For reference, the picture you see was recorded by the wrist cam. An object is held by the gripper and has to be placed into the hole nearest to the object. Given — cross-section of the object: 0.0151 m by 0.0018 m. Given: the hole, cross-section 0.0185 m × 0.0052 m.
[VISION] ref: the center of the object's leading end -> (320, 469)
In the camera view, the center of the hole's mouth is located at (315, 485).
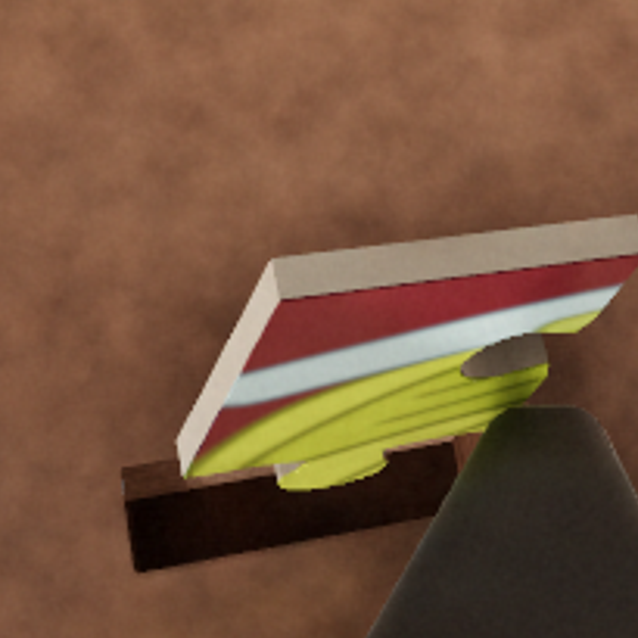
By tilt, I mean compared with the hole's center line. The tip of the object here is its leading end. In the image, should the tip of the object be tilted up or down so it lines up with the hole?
up
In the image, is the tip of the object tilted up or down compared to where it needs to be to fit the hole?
down
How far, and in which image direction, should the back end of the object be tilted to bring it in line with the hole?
9° to the left
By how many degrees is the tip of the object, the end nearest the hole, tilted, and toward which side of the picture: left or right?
9° to the left
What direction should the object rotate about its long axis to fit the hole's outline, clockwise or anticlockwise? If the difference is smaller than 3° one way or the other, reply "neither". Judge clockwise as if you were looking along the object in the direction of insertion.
neither
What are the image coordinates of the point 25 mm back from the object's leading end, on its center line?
(465, 256)
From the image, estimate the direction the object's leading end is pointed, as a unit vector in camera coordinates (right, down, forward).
[-0.34, 0.49, 0.80]
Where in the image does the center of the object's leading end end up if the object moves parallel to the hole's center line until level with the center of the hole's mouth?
(310, 487)
